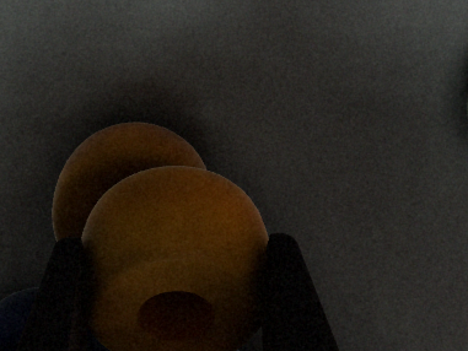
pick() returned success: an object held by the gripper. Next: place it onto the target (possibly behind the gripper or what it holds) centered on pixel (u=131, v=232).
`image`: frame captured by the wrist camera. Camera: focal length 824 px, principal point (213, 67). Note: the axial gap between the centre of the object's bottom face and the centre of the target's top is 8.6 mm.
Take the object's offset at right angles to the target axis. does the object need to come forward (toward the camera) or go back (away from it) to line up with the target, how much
back, 7.5 mm
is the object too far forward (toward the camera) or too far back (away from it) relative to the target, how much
too far forward, 7.5 mm
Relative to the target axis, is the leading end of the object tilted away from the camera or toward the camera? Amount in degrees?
toward, 15 degrees
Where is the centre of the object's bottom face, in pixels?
(174, 222)
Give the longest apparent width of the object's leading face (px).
164 px
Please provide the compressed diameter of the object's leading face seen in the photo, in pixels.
118 px
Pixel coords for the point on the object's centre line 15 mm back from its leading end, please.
(175, 297)
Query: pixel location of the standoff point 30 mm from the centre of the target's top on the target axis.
(117, 347)
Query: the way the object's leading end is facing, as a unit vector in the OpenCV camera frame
[-0.05, -0.56, 0.82]
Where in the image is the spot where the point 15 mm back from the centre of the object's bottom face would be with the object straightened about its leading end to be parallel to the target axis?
(173, 276)
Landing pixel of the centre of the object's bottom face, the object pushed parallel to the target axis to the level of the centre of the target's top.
(175, 195)
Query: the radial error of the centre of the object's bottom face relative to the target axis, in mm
10.2 mm
